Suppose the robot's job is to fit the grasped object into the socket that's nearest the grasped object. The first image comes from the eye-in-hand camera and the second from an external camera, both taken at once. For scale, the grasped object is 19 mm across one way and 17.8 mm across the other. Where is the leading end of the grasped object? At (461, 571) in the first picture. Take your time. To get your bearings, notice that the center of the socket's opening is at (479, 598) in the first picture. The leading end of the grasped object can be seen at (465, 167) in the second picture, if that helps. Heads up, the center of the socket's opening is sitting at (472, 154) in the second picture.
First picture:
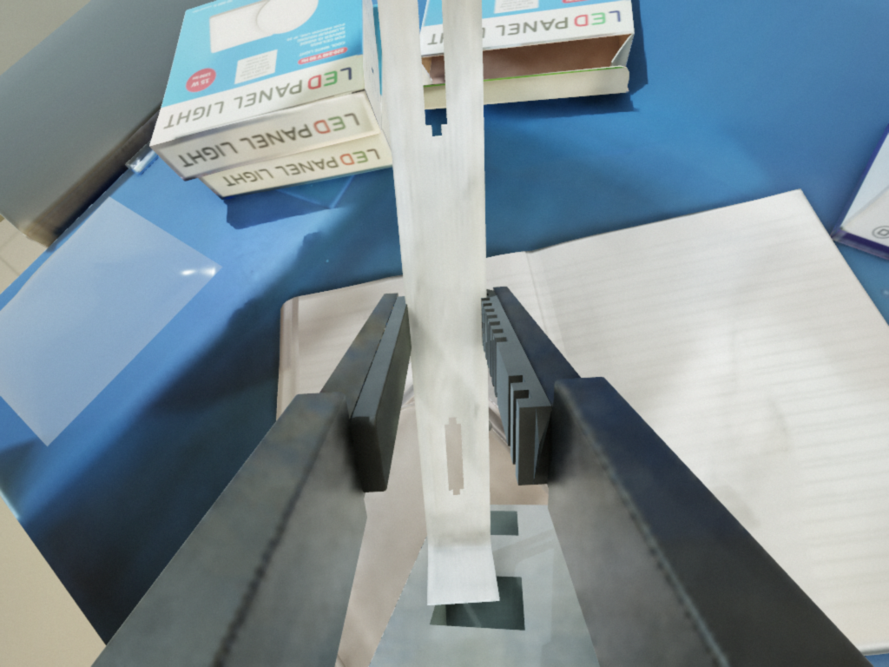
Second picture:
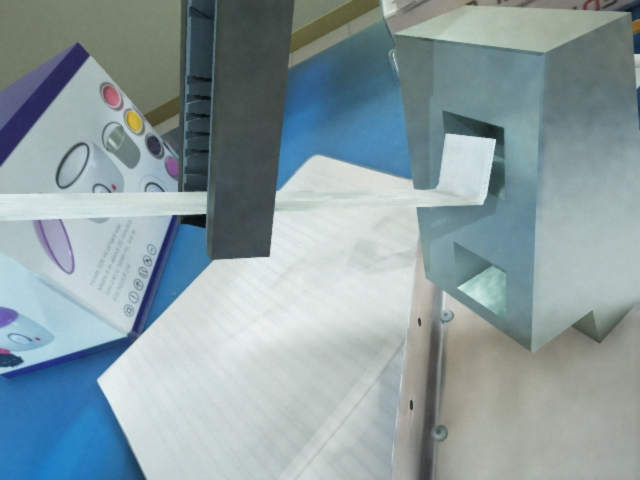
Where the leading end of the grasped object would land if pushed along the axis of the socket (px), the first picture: (462, 598)
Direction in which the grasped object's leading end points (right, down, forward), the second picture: [0.89, -0.06, 0.46]
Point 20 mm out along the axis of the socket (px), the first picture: (475, 525)
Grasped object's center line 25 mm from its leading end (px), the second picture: (394, 166)
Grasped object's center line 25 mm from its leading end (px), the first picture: (457, 502)
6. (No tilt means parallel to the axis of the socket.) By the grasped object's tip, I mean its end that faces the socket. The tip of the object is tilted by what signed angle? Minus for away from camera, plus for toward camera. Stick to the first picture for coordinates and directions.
-24°
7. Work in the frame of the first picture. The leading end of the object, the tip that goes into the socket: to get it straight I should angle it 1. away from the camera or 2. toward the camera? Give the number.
2
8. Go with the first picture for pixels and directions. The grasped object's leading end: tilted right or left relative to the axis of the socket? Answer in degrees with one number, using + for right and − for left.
0
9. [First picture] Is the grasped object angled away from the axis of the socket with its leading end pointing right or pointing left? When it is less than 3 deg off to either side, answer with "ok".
ok
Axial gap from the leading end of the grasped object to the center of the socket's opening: 7.5 mm
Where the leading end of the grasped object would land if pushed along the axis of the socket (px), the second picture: (484, 157)
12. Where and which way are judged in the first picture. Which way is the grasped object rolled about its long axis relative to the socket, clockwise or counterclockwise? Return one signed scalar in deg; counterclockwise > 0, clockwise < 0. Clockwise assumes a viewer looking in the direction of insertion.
+9
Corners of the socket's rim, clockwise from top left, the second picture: (442, 110), (504, 127), (504, 200), (447, 175)
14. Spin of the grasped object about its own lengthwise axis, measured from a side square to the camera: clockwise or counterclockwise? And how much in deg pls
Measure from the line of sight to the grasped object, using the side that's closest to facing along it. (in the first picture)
1 deg counterclockwise
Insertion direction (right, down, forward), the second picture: [0.84, -0.45, 0.30]
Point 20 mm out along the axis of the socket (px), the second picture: (421, 181)
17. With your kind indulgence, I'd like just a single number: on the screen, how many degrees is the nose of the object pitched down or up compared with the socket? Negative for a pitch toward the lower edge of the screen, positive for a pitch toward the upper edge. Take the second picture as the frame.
-21°
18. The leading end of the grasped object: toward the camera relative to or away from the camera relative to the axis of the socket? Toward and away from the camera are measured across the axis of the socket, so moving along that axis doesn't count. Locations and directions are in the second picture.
Toward
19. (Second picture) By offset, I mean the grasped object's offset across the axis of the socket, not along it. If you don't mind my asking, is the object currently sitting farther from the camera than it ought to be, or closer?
closer
